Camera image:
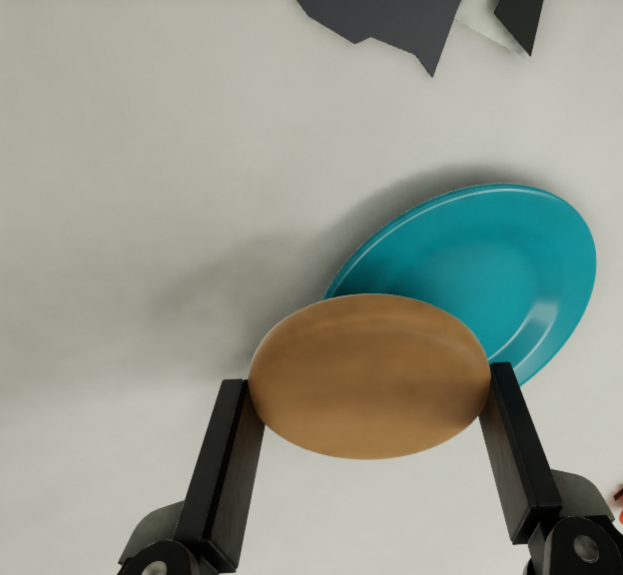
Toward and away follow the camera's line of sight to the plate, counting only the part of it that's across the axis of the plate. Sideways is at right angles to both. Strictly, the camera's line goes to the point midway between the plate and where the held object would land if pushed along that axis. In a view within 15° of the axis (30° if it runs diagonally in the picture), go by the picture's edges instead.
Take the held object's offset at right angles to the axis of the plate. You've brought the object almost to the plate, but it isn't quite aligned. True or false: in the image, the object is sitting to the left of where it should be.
True

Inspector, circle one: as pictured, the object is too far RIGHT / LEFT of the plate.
Left

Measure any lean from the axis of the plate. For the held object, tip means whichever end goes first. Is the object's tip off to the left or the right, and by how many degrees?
The right, 15°

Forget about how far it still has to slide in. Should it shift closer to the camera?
No
